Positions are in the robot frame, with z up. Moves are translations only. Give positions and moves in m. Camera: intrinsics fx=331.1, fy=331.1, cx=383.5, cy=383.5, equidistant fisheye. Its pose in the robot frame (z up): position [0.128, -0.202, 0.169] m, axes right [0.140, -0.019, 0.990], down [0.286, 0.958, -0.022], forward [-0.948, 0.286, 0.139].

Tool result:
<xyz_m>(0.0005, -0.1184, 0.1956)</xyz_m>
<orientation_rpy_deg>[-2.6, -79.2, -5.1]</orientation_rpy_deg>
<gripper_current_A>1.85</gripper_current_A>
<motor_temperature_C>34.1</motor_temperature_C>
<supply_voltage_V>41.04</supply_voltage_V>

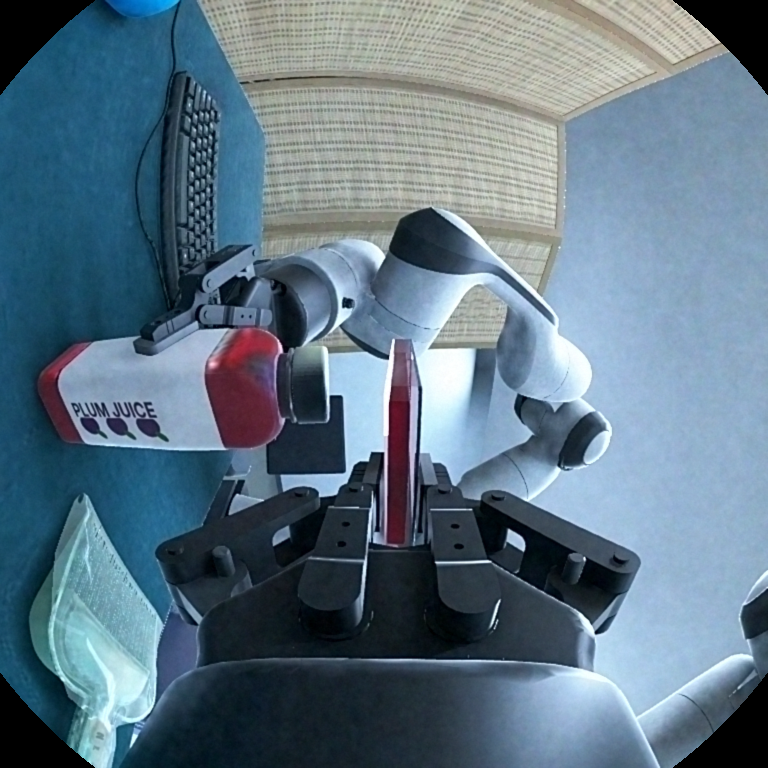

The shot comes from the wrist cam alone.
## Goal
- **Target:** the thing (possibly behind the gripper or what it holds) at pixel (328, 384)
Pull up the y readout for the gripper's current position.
-0.1184 m
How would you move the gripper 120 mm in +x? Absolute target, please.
(0.1205, -0.1184, 0.1956)
